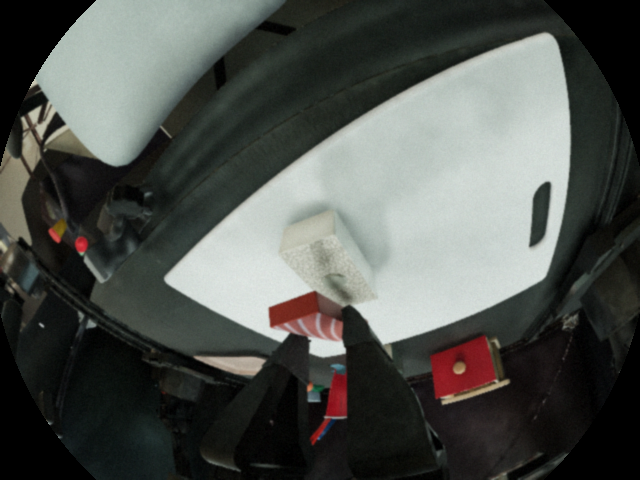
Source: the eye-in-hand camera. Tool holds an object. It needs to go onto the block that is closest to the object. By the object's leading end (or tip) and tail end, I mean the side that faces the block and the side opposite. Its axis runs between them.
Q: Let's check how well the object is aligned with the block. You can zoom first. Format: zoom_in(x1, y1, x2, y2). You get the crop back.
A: zoom_in(230, 230, 370, 370)
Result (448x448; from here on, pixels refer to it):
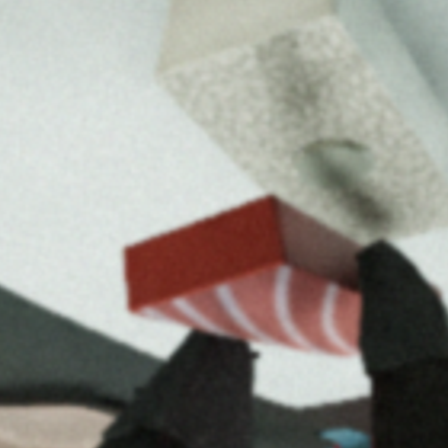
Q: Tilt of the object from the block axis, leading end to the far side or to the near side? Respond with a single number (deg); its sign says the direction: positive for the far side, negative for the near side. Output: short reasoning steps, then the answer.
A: Leading end at (314, 274)
10 mm back along its center line: (325, 329)
If it were straight, that would be at (313, 327)
The difference has a component of 3.2 px to the far side
At about 2.1 px/mm, that's 3.2 / 2.1 = 1.5 mm
Its tail end leans asin(1.5 / 10) = 9° that way, so its leading end points to the near side
Final answer: -9
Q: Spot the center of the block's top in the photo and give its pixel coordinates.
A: (334, 169)
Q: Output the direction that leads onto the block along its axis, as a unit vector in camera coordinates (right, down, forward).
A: [0.02, -0.71, 0.70]
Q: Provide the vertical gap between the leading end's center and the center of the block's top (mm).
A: 21.5 mm
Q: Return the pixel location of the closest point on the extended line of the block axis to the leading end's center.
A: (335, 272)
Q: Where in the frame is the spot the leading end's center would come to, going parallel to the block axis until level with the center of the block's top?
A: (314, 172)
